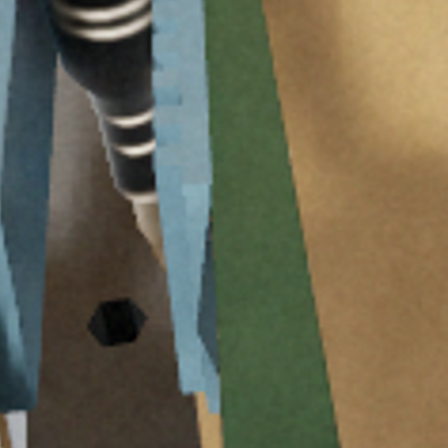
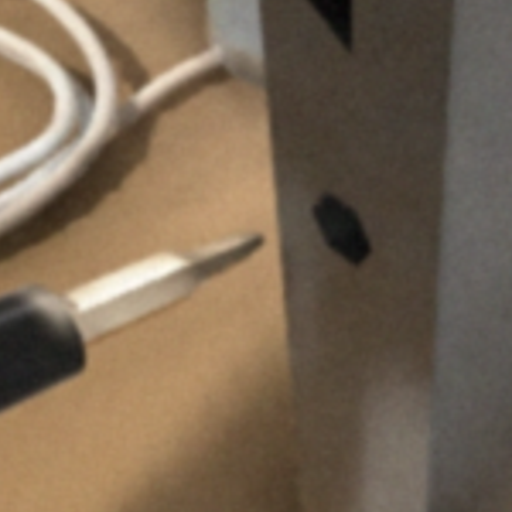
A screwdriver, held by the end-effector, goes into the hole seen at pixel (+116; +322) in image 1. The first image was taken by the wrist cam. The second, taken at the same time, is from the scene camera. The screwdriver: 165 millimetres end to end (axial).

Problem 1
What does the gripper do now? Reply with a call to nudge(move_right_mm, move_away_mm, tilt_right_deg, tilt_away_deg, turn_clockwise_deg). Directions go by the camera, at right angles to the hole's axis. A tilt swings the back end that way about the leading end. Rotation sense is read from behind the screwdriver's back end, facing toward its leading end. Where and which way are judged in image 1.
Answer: nudge(-6.6, -3.1, 1, 11, 0)
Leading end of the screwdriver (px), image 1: (168, 269)
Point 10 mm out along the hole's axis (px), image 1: (102, 257)
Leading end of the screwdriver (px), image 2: (261, 238)
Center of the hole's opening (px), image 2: (341, 229)
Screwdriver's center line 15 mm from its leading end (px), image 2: (97, 311)
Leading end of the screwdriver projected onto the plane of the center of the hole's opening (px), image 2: (286, 222)
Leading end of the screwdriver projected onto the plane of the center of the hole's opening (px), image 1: (171, 285)
